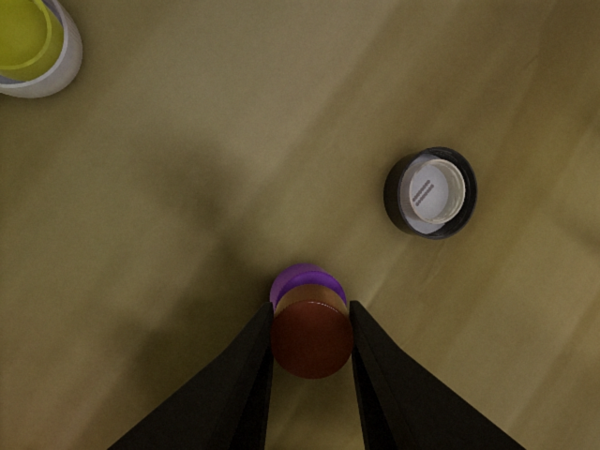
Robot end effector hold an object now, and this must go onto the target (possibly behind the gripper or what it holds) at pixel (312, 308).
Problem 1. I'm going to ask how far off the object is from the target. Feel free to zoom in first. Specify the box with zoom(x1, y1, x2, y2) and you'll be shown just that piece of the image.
zoom(240, 230, 390, 380)
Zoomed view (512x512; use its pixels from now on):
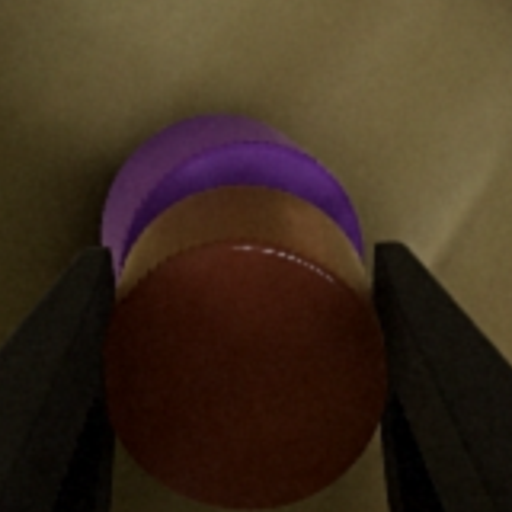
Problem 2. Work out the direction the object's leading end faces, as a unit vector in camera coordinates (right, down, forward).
[0.04, -0.13, 0.99]
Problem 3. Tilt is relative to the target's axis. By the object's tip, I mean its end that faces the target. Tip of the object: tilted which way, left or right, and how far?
15° to the right
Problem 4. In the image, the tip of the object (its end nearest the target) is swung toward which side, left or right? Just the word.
right
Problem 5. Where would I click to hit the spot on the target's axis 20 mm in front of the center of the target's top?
[297, 336]
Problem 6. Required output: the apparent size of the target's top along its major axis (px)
256 px
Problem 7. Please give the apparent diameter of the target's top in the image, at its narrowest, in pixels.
233 px
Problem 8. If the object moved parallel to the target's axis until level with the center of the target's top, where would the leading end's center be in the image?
[231, 287]
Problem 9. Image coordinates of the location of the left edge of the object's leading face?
[117, 301]
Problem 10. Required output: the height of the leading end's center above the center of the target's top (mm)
5.7 mm
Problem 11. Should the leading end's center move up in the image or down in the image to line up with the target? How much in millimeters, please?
up, 2.3 mm
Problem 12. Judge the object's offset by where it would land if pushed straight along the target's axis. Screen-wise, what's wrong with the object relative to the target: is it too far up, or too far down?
It's too far down on the screen.
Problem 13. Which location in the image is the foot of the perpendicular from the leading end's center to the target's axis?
[259, 285]
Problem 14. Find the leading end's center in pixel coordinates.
[243, 305]
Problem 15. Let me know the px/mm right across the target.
7.9
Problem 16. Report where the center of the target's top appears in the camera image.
[246, 267]
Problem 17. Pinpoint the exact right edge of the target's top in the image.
[366, 257]
